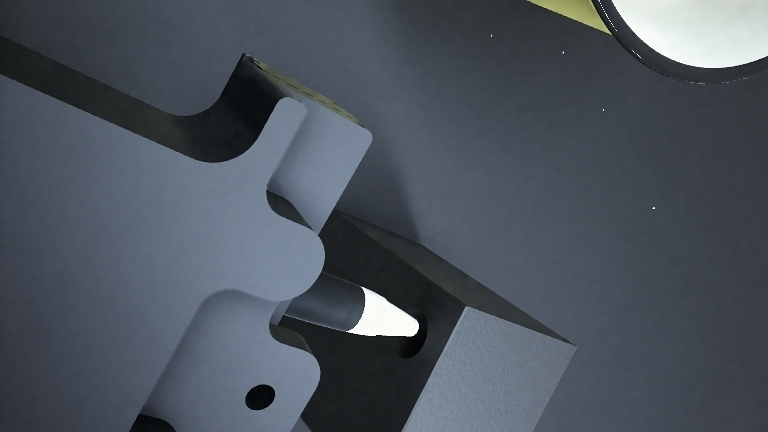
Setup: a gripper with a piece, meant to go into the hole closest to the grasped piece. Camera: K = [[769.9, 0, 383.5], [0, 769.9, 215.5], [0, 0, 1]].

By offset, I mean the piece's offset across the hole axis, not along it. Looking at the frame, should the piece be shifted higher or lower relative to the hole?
Lower
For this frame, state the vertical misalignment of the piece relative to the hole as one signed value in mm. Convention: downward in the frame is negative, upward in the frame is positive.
+1.5 mm
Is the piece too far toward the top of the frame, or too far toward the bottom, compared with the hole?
Too far toward the top
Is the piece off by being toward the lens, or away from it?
Toward the lens, 4.1 mm.
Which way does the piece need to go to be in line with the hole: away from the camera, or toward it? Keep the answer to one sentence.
It needs to go away from the camera.
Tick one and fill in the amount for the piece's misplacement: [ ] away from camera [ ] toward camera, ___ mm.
Toward camera, 4.1 mm
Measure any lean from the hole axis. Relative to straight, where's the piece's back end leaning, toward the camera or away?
It's leaning away from the camera.
